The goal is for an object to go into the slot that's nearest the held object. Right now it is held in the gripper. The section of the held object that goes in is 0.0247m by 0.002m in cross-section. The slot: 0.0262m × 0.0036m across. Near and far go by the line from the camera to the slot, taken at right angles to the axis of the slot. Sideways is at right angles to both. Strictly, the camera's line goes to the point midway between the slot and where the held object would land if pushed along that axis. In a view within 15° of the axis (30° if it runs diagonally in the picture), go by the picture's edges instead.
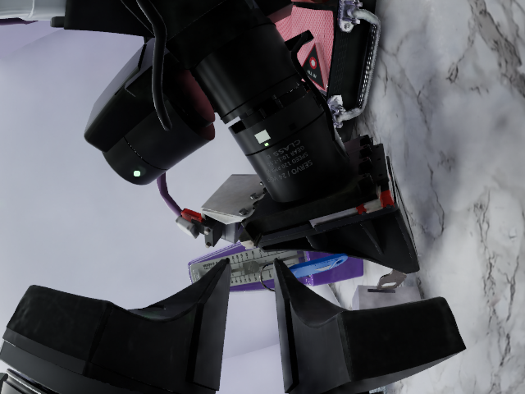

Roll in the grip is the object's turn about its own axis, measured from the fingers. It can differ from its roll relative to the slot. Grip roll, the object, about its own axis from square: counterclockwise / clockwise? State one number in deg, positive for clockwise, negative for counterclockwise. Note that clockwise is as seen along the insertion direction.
-20
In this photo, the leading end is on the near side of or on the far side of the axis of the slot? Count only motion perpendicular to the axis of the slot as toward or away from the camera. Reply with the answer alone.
far side
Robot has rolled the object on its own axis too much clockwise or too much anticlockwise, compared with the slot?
anticlockwise
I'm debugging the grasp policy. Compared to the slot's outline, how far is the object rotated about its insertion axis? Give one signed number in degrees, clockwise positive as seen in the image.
-11°
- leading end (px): (386, 288)
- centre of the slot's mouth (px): (381, 290)
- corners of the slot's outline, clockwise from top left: (367, 288), (394, 289), (395, 293), (367, 292)
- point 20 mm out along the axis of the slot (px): (388, 277)
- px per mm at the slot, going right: 1.1
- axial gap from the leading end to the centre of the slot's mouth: 3 mm
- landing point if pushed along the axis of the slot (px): (385, 290)
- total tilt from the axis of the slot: 6°
